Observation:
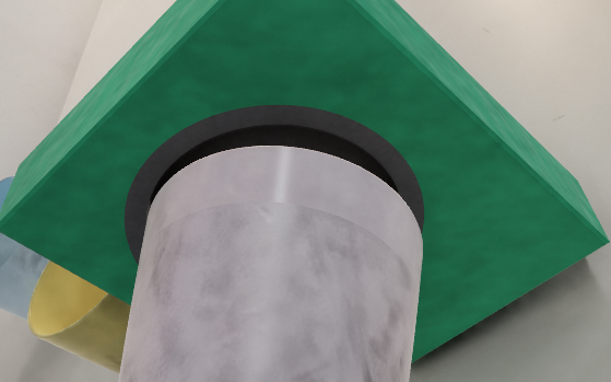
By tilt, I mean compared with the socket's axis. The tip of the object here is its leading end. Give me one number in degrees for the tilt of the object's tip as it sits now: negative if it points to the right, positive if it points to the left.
-8°
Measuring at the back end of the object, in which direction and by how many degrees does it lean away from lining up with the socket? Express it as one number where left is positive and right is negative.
+8°
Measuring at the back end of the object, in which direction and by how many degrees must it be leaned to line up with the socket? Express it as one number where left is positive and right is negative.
-8°
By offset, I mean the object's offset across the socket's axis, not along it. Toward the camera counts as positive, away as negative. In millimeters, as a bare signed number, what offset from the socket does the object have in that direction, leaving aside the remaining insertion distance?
13
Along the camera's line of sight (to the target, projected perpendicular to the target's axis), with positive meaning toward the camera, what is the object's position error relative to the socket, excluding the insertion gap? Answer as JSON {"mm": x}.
{"mm": 13}
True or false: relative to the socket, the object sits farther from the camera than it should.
False
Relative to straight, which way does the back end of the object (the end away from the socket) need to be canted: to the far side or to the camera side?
Camera side
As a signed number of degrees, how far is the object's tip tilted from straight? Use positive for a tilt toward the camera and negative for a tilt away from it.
+5°
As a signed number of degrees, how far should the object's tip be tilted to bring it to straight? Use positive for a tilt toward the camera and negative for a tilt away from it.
-5°
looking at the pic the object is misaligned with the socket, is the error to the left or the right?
to the right
